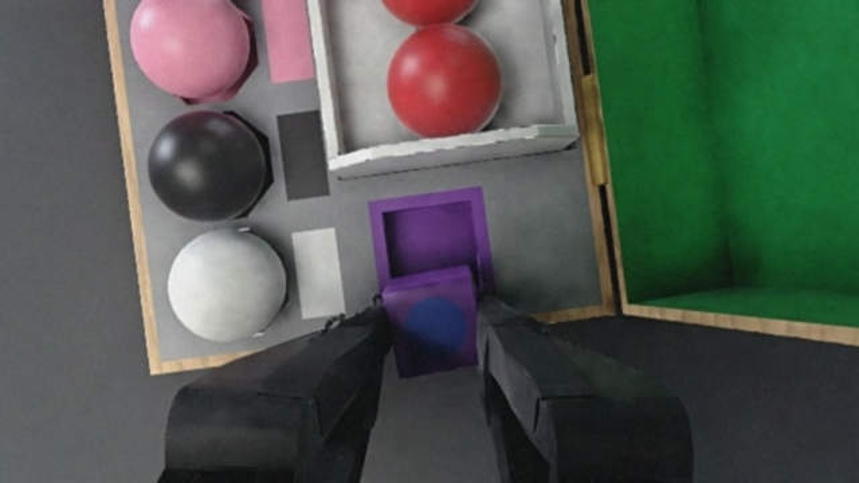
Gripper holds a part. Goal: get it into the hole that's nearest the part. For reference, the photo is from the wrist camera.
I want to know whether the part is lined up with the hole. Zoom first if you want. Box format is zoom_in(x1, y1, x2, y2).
zoom_in(210, 73, 620, 483)
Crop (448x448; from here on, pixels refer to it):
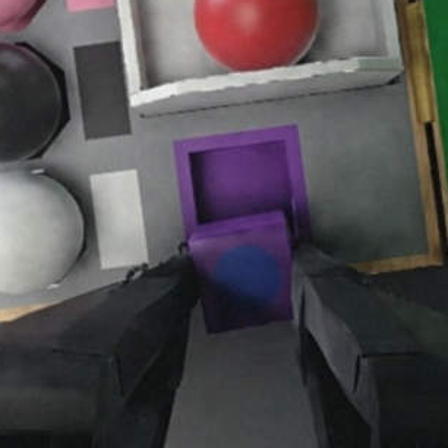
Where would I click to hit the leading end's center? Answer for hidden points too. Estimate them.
[247, 260]
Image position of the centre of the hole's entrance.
[242, 195]
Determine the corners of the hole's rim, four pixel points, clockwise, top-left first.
[187, 152], [287, 140], [298, 238], [198, 249]
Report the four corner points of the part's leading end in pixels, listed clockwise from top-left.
[195, 225], [282, 209], [298, 294], [212, 310]
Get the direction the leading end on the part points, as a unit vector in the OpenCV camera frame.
[0.02, -0.09, 1.00]
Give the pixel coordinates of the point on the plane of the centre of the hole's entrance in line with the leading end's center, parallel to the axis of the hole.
[247, 259]
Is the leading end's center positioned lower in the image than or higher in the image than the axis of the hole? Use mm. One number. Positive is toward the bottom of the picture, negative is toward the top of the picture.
16
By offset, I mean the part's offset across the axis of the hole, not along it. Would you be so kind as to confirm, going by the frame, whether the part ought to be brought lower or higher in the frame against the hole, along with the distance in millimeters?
Higher, 16 mm
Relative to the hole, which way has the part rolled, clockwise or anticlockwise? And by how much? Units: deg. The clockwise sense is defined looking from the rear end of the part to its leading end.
4° anticlockwise
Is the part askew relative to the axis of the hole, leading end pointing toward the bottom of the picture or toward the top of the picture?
Up
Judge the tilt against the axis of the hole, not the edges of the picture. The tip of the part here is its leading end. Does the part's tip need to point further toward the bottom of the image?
Yes
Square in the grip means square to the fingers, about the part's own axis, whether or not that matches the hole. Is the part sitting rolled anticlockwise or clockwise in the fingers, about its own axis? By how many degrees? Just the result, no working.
11° anticlockwise
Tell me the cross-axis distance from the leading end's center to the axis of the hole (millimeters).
16
